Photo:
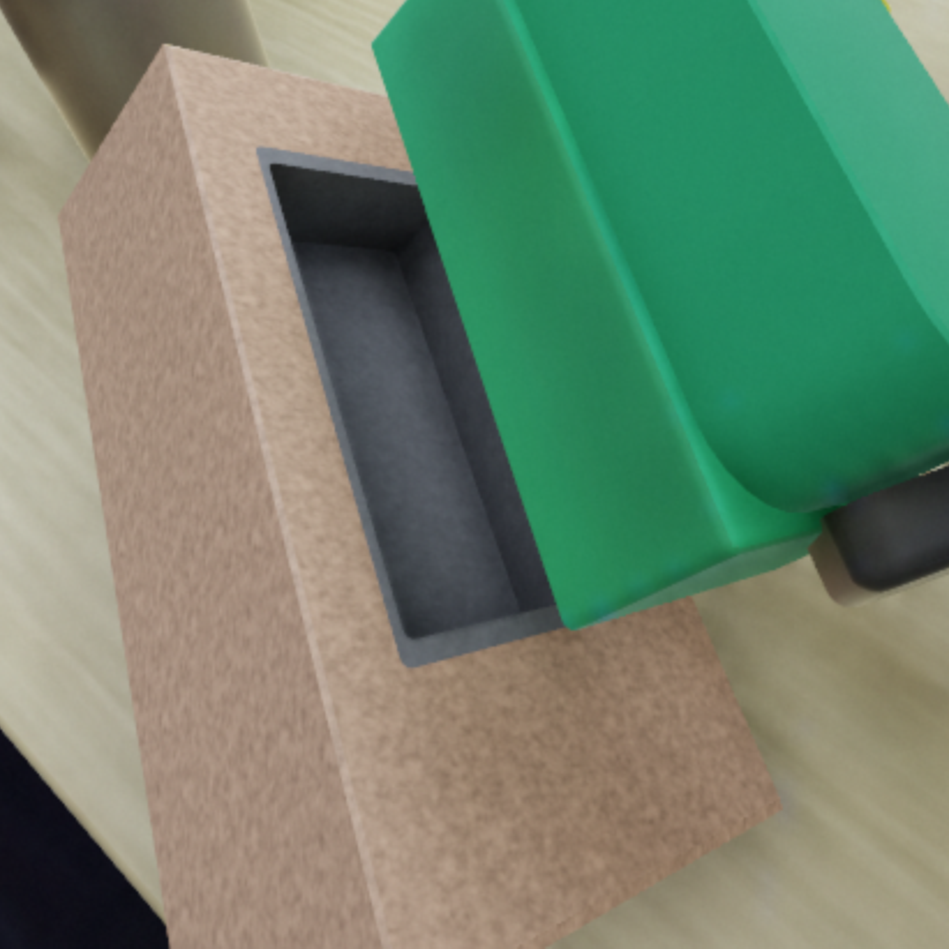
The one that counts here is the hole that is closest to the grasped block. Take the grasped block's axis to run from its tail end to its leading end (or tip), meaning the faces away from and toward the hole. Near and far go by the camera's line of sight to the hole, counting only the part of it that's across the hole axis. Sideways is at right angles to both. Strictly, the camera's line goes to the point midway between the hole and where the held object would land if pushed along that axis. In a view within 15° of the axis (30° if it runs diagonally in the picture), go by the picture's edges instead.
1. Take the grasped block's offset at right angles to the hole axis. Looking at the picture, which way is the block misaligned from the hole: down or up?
Down
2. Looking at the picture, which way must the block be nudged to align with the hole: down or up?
Up
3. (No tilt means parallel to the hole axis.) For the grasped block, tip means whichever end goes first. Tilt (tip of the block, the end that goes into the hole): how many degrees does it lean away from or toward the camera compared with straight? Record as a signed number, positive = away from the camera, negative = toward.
4°
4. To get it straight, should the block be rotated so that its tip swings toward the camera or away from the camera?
Toward the camera
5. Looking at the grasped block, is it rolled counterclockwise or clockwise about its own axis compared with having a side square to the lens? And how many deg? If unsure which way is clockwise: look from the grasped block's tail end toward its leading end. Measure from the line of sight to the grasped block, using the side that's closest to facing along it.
26 degrees clockwise
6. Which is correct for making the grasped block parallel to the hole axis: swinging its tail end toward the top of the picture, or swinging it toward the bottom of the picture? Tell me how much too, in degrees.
2 degrees up
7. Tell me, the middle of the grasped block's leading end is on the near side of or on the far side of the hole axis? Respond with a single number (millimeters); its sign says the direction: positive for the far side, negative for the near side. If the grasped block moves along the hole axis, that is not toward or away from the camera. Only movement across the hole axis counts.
-11.9
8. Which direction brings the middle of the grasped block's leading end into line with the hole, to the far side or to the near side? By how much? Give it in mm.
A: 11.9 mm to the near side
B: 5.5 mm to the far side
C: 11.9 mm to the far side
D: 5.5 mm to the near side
C
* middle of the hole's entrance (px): [433, 369]
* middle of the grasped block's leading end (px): [568, 295]
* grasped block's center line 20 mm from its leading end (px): [702, 190]
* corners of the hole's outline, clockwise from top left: [267, 161], [452, 191], [611, 591], [406, 641]
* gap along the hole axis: 31.8 mm
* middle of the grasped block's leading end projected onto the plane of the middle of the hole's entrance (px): [403, 436]
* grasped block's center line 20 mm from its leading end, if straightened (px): [701, 180]
